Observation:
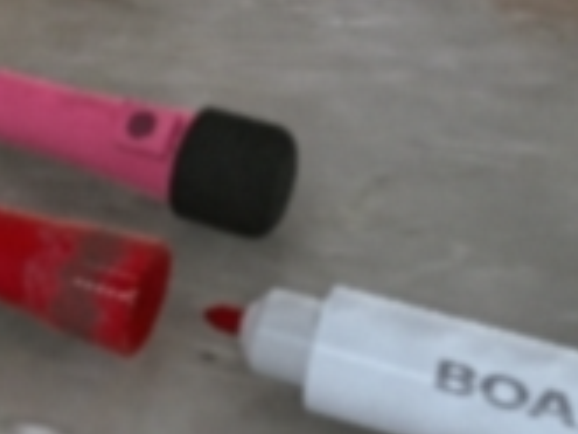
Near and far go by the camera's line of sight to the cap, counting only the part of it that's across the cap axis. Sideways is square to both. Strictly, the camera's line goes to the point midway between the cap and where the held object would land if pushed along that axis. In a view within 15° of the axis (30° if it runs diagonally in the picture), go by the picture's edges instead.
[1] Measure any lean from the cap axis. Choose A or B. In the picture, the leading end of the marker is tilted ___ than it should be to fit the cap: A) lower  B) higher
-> A
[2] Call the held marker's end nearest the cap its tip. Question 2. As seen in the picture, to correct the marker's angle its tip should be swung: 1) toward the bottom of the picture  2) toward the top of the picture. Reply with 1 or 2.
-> 2
